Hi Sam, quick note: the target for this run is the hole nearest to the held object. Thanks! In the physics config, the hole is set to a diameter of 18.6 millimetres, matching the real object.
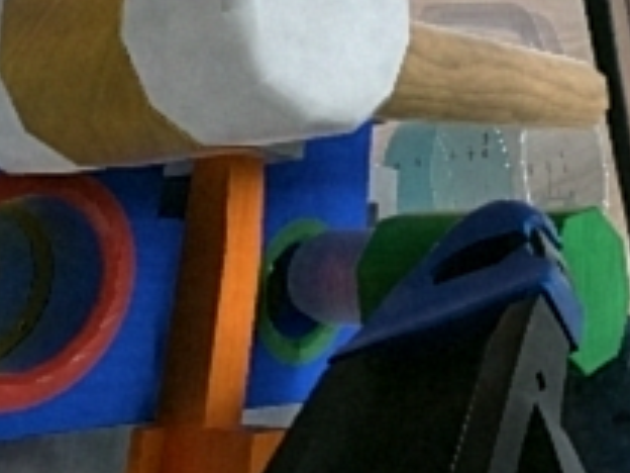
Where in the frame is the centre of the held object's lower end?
(317, 274)

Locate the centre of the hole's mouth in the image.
(304, 289)

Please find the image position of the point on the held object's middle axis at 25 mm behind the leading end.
(409, 278)

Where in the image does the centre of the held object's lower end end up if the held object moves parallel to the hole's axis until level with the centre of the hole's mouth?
(296, 274)

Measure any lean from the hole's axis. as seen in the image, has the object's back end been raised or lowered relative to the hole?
it's been lowered.

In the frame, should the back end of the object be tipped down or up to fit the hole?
up

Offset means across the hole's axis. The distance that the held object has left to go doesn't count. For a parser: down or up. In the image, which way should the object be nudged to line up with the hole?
down

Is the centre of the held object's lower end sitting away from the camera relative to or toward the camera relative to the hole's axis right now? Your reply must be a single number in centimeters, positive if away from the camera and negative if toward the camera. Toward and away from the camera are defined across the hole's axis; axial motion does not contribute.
-0.26

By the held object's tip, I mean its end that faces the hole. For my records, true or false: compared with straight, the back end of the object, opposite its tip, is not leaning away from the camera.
True
